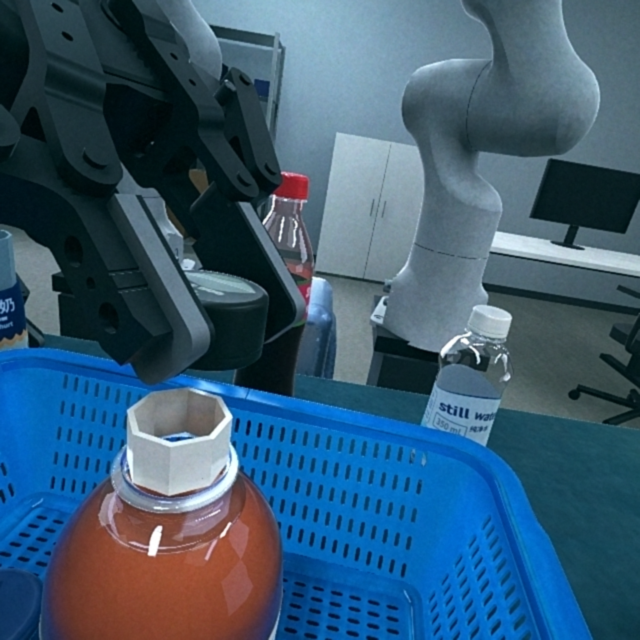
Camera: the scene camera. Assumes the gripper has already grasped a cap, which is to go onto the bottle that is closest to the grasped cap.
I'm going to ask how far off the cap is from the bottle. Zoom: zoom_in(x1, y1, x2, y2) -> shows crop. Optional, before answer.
zoom_in(70, 230, 360, 520)
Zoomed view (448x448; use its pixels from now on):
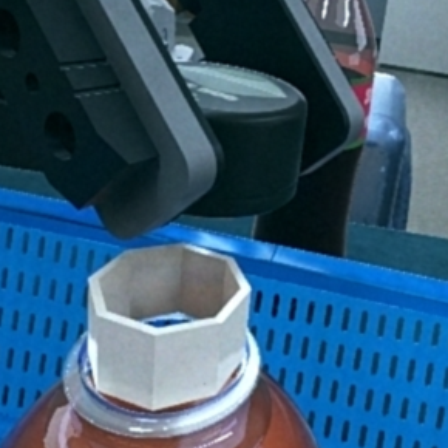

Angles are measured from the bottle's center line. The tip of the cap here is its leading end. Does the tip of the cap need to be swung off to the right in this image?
Yes.

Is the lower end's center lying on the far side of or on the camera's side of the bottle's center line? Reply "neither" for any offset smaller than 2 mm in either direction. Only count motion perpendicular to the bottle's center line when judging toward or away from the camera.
far side

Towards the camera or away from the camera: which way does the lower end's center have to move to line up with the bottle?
towards

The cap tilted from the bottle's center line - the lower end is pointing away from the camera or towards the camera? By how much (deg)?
towards, 2°

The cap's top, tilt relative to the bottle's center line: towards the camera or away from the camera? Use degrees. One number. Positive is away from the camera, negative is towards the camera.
2

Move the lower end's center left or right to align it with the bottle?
left

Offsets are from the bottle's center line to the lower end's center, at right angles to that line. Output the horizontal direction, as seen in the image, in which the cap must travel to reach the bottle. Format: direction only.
left

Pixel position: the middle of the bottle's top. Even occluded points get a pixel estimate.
(171, 284)

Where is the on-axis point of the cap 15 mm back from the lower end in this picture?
(218, 96)

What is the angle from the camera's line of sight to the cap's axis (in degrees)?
66°

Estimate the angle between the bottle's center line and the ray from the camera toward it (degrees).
55°

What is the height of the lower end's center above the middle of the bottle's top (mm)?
12.9 mm

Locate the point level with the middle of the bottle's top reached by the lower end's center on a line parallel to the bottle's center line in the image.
(202, 242)

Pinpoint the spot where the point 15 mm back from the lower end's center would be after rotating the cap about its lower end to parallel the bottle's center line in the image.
(213, 97)
